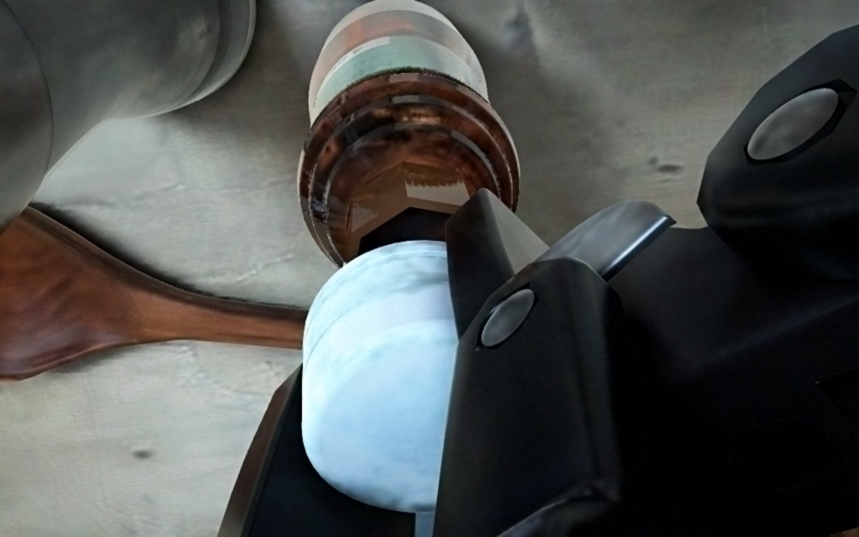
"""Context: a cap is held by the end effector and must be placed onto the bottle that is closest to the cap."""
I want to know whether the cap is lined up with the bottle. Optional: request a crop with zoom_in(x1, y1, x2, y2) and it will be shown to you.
zoom_in(240, 120, 600, 480)
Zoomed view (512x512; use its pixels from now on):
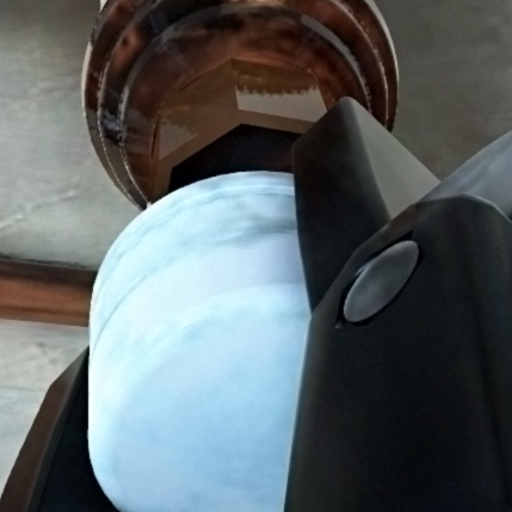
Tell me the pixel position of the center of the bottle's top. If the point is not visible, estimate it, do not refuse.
(261, 219)
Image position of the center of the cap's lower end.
(251, 308)
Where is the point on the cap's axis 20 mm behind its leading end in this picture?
(279, 453)
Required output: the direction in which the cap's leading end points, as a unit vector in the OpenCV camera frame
[-0.12, -0.46, 0.88]
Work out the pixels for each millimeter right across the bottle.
9.8
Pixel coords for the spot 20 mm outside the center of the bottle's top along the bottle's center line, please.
(279, 328)
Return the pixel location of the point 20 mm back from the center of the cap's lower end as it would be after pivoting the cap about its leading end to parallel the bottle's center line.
(268, 451)
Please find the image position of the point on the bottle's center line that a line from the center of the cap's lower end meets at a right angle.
(270, 274)
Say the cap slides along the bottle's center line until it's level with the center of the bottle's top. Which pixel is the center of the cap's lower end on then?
(244, 252)
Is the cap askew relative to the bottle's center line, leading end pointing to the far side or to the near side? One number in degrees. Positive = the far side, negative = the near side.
-1
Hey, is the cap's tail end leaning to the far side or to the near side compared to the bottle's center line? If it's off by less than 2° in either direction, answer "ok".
ok
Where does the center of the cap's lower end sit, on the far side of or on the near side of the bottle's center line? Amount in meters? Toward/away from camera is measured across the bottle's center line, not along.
far side, 0.0035 m
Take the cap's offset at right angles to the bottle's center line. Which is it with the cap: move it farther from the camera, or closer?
Move it closer to the camera, 3.5 mm.
